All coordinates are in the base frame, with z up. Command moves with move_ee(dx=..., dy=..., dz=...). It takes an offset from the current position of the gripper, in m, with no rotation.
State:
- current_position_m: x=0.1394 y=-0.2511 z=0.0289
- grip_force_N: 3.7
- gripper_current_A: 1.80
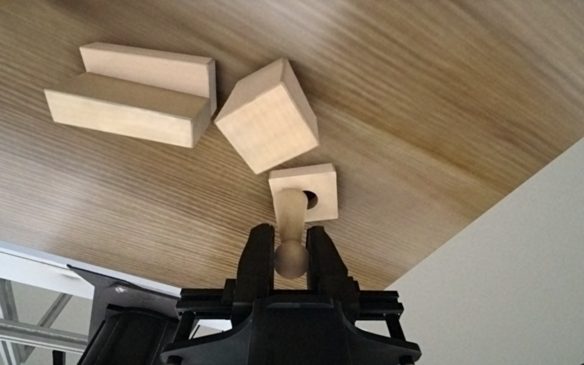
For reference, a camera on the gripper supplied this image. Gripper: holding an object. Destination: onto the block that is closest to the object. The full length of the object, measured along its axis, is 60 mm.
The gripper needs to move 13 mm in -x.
move_ee(dx=-0.0130, dy=0.0000, dz=0.0000)
